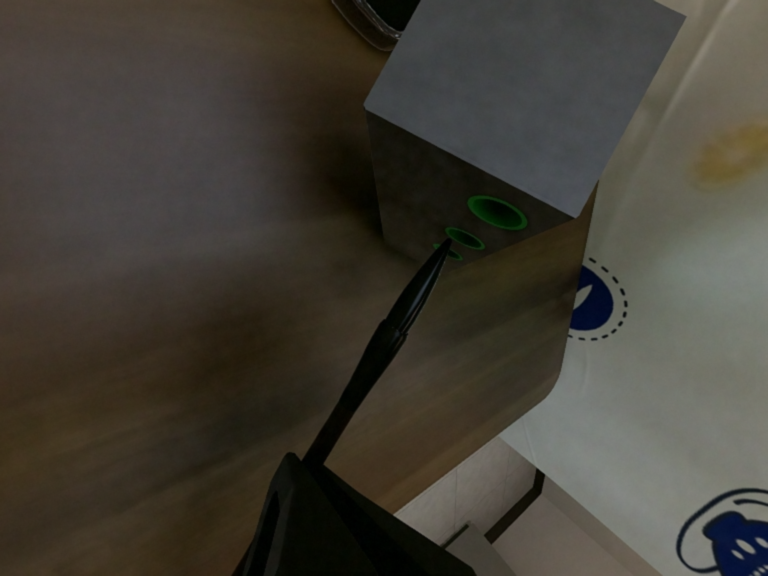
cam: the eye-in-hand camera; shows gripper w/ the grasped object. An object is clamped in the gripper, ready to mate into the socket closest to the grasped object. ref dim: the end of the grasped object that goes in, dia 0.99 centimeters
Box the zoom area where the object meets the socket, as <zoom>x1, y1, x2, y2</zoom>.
<zoom>400, 210, 530, 340</zoom>
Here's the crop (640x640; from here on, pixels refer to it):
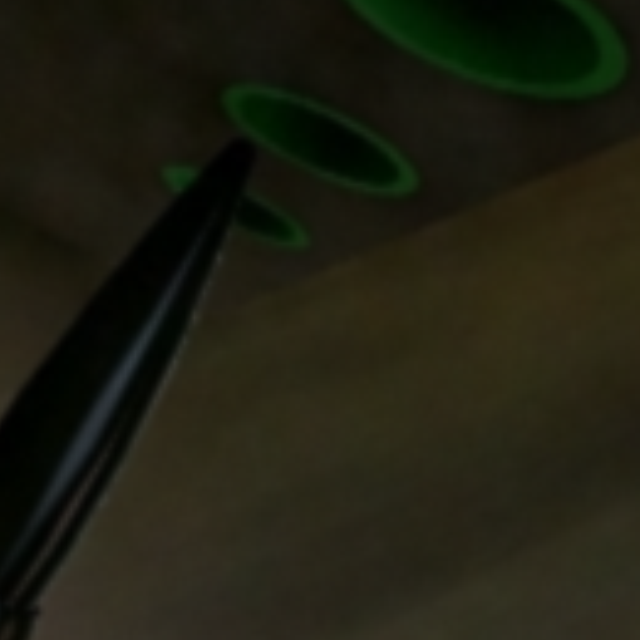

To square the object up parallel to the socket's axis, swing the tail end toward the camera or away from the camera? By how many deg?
toward, 5°

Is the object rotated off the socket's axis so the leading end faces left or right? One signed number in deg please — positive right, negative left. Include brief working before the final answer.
Leading end at [249, 138]
30 mm back along its center line: [35, 484]
If it were straight, that would be at [53, 497]
The difference has a component of 22.1 px left
At about 13.58 px/mm, that's 22.1 / 13.58 = 1.6 mm
Its tail end leans asin(1.6 / 30) = 3° that way, so its leading end points right
So: +3

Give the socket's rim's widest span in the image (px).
179 px

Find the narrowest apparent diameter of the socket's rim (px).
52 px

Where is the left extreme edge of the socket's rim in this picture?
[237, 102]

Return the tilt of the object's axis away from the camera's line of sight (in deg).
79°

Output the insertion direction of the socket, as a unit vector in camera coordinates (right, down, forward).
[0.48, -0.88, 0.01]

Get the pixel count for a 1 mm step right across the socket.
14.2

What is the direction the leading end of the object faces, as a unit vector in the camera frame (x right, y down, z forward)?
[0.52, -0.85, -0.08]

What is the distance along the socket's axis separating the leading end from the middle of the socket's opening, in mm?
1.4 mm

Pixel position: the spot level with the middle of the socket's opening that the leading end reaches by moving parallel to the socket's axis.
[258, 120]
